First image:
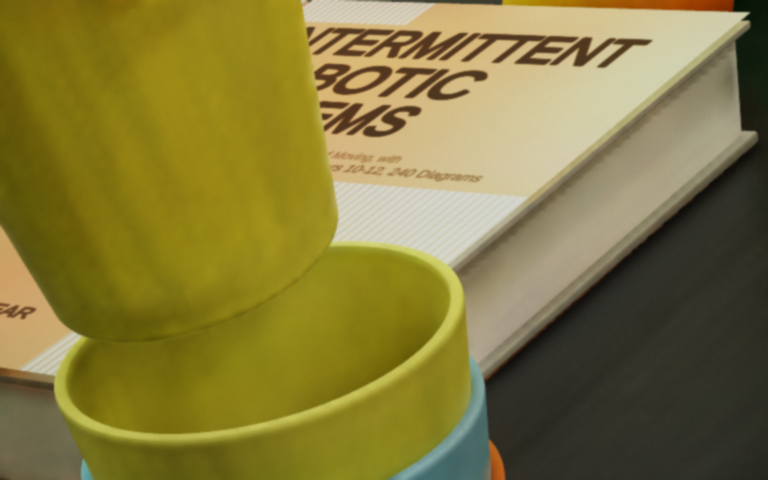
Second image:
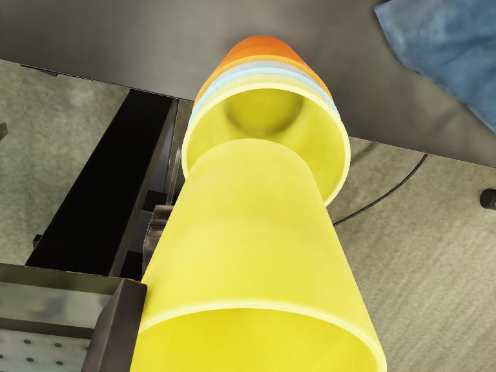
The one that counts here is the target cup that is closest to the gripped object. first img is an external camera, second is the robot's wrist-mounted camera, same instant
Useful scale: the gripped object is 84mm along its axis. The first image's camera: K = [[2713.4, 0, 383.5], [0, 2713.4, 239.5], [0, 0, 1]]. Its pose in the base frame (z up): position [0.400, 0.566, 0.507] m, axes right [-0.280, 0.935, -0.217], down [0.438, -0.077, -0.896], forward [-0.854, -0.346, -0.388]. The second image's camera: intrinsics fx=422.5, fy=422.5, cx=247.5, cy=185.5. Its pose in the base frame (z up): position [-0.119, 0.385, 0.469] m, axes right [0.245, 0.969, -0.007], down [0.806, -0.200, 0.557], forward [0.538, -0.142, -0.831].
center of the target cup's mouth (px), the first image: (257, 333)
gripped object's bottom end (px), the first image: (197, 261)
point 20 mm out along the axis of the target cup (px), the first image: (231, 237)
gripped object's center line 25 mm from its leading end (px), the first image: (153, 146)
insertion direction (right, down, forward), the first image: [0.22, 0.90, 0.39]
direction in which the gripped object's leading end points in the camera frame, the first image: [0.28, 0.83, 0.47]
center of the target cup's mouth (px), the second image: (265, 164)
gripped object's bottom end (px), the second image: (250, 189)
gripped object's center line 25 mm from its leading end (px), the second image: (249, 231)
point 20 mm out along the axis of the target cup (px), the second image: (266, 188)
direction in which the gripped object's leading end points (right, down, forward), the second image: [0.01, -0.65, 0.76]
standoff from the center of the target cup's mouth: 16 mm
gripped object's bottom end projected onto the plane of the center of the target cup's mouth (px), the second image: (250, 169)
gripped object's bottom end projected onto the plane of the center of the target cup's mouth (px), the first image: (218, 338)

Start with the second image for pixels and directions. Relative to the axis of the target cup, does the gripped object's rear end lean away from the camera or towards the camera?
away

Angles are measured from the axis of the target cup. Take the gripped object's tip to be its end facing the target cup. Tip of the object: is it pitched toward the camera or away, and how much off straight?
Toward, 7°

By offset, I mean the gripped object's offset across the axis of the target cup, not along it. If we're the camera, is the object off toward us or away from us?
away from us

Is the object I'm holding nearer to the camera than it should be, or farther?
It's farther than it should be.

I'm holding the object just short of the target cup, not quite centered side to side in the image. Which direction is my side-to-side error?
Leftward.

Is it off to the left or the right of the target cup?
left

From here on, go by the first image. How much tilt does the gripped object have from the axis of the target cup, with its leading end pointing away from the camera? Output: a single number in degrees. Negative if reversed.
+5

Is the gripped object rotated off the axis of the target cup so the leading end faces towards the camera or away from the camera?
away

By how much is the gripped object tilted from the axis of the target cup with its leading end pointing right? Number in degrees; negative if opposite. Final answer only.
+5

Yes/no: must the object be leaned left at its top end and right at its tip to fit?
no
